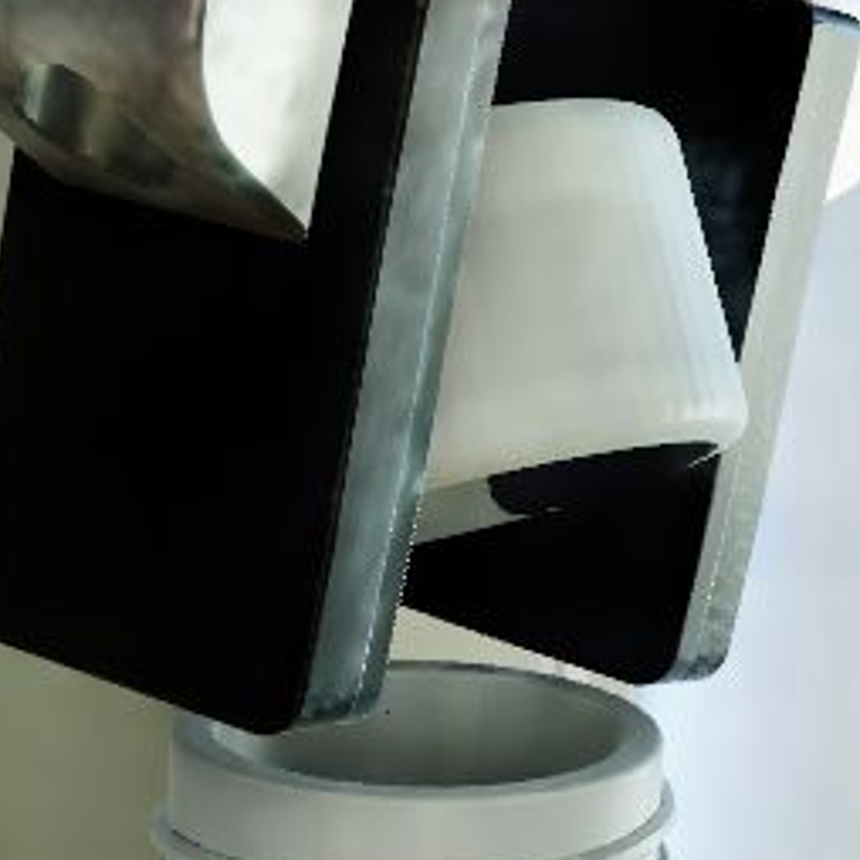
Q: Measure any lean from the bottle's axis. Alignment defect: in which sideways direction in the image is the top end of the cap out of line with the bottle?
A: Left
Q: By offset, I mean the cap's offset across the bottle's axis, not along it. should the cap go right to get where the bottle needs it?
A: no
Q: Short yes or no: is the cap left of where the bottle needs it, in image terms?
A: No
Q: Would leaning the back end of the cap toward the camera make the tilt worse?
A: No
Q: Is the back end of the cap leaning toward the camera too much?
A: No
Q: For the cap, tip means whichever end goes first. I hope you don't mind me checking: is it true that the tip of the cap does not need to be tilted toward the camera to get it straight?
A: Yes
